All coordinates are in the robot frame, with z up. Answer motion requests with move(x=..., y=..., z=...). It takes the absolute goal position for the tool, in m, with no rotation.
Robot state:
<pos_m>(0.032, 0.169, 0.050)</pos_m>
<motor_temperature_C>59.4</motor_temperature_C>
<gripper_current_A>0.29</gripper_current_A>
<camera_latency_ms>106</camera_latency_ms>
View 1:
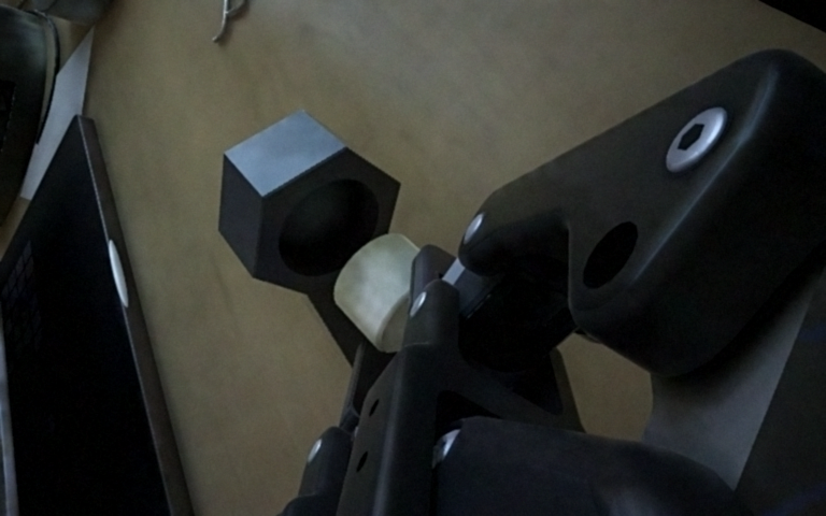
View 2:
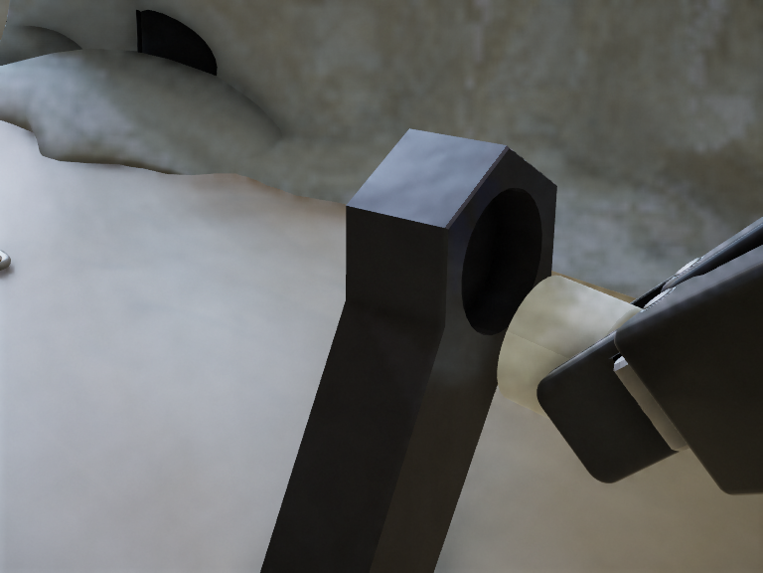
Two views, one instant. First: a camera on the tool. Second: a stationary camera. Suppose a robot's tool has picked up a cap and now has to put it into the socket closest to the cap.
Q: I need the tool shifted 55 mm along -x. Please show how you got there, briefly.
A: Now at (0.032, 0.169, 0.050)
Move by (-0.055, 0.000, 0.000)
x: 0.032 - 0.055 = -0.023
y: 0.169 + 0.000 = 0.169
z: 0.050 + 0.000 = 0.050
Answer: move(x=-0.023, y=0.169, z=0.050)

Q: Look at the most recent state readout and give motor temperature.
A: 59.4 C
